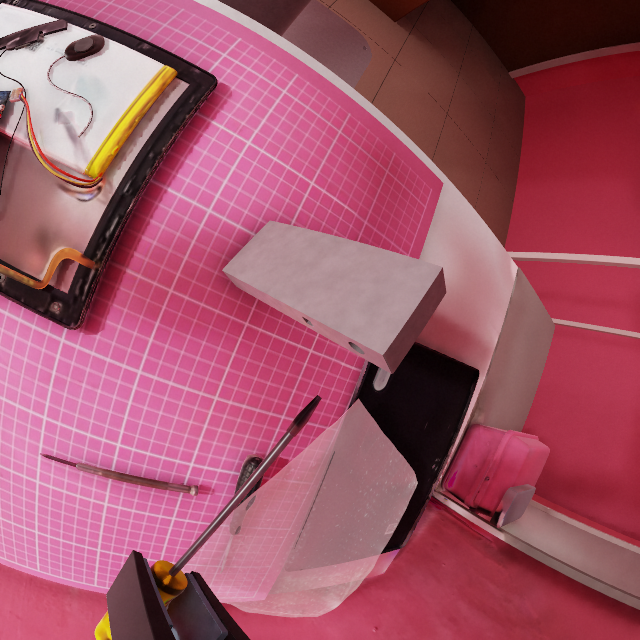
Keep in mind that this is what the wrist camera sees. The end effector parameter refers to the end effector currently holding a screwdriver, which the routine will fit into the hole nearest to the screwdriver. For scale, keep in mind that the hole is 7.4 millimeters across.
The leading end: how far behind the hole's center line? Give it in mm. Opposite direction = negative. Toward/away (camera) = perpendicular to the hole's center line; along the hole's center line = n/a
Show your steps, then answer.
Leading end at (319, 396), hole at (356, 348)
Gap along the axis ≈ 22.7 mm
Pushed straight in, it lands at (357, 346)
Its miss has a component of 1.8 px toward the viewer
Scale that way ≈ 0.66 px/mm
Offset = 1.8 / 0.66 = 2.7 mm
=> -2.7
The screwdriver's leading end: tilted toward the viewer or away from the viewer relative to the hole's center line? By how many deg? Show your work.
If it were straight, the screwdriver would be seen about 87° from end-on
It's seen about 88° from end-on
Its tail end leans 88 - 87 = 1° away from the viewer, so its leading end points toward the viewer
=> toward, 1°
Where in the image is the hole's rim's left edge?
(348, 342)
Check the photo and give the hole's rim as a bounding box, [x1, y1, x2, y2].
[348, 341, 364, 354]
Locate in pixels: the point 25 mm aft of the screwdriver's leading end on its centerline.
(276, 451)
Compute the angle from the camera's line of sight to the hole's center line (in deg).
76°
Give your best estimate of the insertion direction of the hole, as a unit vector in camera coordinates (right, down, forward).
[0.61, -0.75, 0.24]
